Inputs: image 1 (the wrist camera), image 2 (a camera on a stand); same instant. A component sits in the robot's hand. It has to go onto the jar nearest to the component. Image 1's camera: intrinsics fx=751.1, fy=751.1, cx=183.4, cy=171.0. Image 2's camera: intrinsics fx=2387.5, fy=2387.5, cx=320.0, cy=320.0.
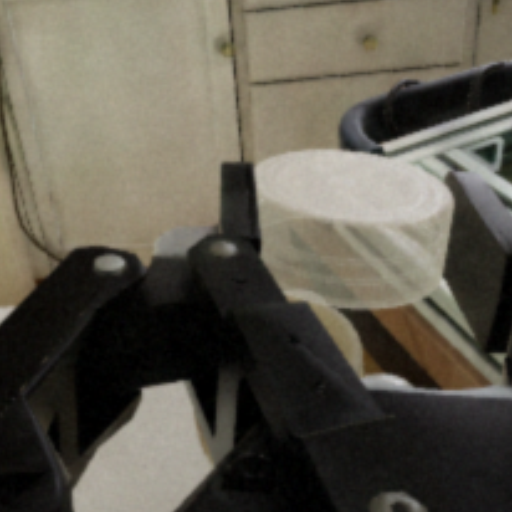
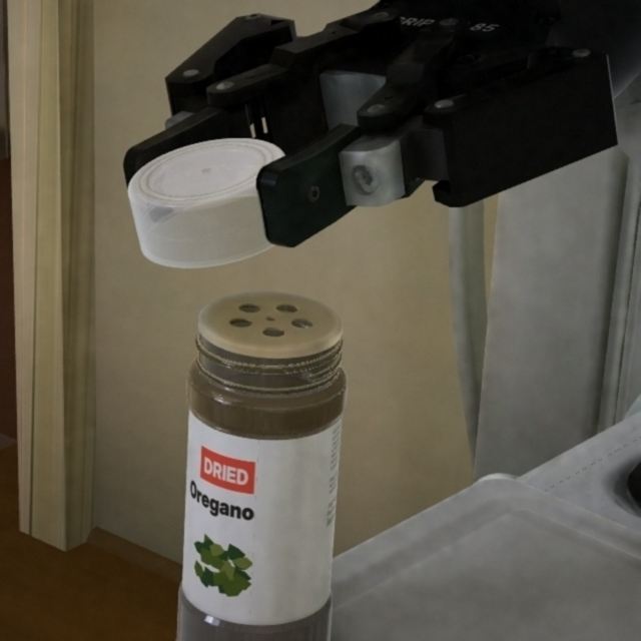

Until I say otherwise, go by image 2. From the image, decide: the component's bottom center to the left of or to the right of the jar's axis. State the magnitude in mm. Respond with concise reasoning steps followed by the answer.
Bottom at [219, 230], jar at [270, 318]
Gap along the axis ≈ 22.3 mm
Pushed straight on, it lands at [217, 305]
Its miss has a component of 54.0 px to the left
Scale that way ≈ 3.65 px/mm
Offset = 54.0 / 3.65 = 14.8 mm
Answer: 14.8 mm left

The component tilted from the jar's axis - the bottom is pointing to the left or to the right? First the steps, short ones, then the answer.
Bottom at [219, 230]
10 mm back along its center line: [212, 197]
If it were straight, that would be at [221, 196]
The difference has a component of 8.7 px to the left
At about 3.71 px/mm, that's 8.7 / 3.71 = 2.3 mm
Its rear end leans asin(2.3 / 10) = 13° that way, so its bottom points to the right
Answer: right

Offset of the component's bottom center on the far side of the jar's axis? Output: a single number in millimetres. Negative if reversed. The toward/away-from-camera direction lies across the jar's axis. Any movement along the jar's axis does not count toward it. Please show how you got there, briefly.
Image 2: bottom at [219, 230], jar at [270, 318]
Image 1: bottom at [339, 257], jar at [277, 347]
Let g be the gap along the axis, d the offset away from image 2's camera, and s the offset to the right in image 2
s ≈ -14.8 mm
In image 2 it looks 23.0 mm out along the axis: 0.91 g + 0.41 d + 0.01 s = 23.0
In image 1 it looks 18.9 mm out along the axis: 0.7 g - 0.54 d - 0.47 s = 18.9
Solving: g = 22.3 mm, d = 6.9 mm
Answer: 6.9

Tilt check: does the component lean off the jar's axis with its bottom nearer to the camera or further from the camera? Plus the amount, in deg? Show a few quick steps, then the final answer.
Bottom at [219, 230]
10 mm back along its center line: [212, 197]
If it were straight, that would be at [221, 196]
The difference has a component of 0.6 px nearer to the camera
At about 1.35 px/mm, that's 0.6 / 1.35 = 0.4 mm
Its rear end leans asin(0.4 / 10) = 2° that way, so its bottom points further from the camera
Answer: 2 deg further
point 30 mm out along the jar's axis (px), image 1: [268, 247]
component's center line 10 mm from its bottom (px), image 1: [344, 216]
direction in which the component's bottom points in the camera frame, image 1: [-0.03, 0.93, 0.36]
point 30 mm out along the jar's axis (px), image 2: [275, 216]
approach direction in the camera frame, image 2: [-0.05, 0.91, 0.41]
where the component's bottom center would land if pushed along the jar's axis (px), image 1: [341, 329]
